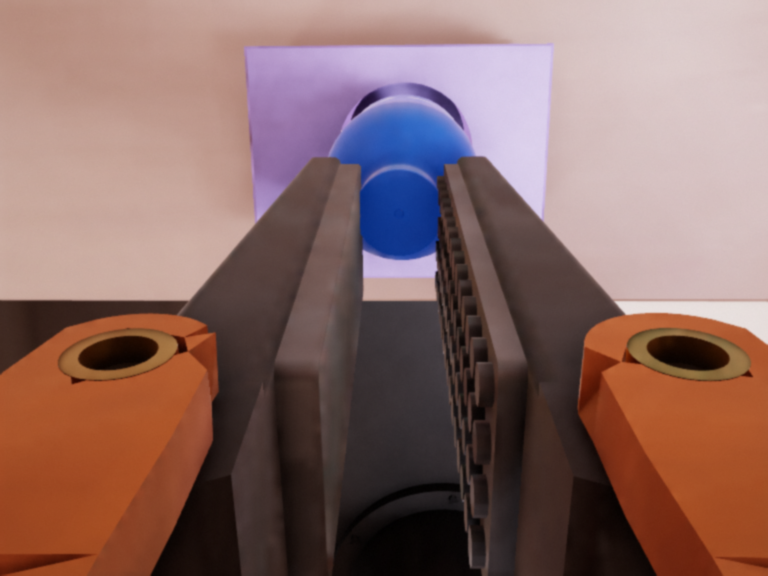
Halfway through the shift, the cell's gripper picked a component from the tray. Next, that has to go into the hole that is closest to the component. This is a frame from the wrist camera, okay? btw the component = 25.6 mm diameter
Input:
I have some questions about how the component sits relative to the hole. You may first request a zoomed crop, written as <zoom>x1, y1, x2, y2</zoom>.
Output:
<zoom>270, 30, 510, 270</zoom>
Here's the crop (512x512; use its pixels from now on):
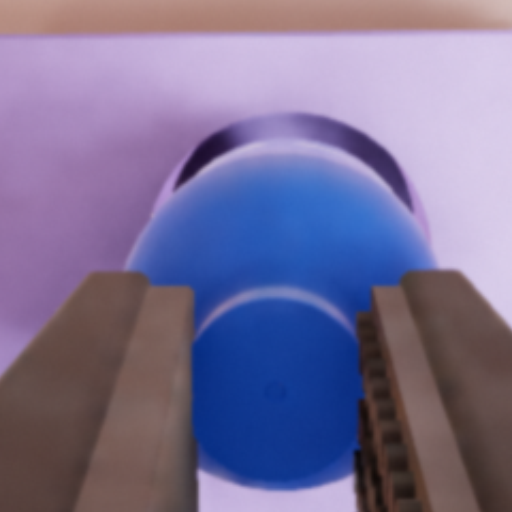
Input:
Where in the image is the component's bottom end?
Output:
[286, 271]
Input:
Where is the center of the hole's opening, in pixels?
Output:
[288, 260]
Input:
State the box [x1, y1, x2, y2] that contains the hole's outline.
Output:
[145, 112, 431, 401]
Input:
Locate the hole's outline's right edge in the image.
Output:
[432, 261]
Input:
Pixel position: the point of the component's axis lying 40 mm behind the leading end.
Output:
[275, 389]
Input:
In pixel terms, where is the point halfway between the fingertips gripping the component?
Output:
[275, 435]
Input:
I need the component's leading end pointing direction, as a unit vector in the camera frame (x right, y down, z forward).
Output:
[0.04, -0.36, 0.93]
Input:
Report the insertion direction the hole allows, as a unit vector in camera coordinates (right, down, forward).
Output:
[0.04, -0.30, 0.95]
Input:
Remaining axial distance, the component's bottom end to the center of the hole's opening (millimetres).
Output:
Hard to tell from nearly end-on: roughly 0 to 13 mm. A look from the side would settle it.
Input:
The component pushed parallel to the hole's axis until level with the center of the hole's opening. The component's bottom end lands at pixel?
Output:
[287, 259]
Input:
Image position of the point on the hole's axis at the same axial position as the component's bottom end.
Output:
[287, 272]
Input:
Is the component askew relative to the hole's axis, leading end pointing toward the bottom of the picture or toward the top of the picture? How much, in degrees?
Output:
up, 3°
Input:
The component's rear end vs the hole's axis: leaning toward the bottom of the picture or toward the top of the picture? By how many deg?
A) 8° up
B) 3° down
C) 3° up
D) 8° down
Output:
B
